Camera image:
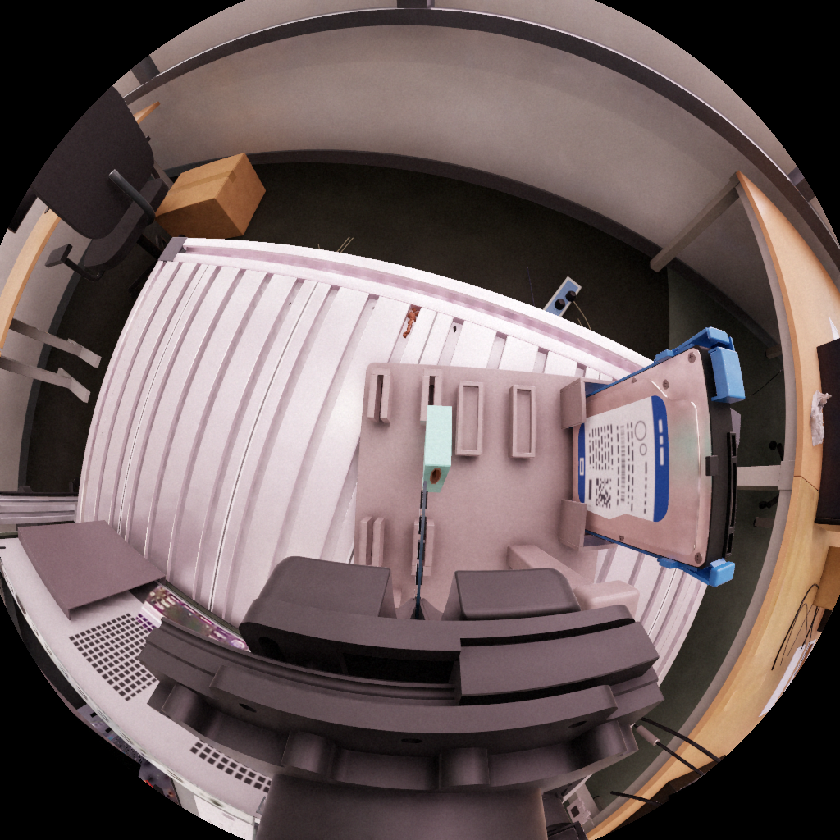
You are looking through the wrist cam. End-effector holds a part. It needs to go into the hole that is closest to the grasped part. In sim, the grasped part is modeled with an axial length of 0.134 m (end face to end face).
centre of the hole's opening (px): [435, 476]
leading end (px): [424, 482]
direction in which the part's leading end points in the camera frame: [0.06, -0.97, 0.26]
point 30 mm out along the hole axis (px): [432, 534]
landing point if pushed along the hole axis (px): [425, 476]
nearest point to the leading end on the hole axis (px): [434, 482]
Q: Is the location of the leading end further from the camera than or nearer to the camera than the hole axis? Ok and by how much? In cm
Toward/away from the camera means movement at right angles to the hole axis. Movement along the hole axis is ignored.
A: Unclear from this view: probably between 0.30 cm nearer and 0.70 cm further. I'd look again from closer, or from another side.
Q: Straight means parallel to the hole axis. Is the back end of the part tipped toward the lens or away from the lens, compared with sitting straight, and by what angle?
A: Away from the lens, 8.4°
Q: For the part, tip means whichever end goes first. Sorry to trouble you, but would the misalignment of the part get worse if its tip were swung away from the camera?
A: No
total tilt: 8.4 deg
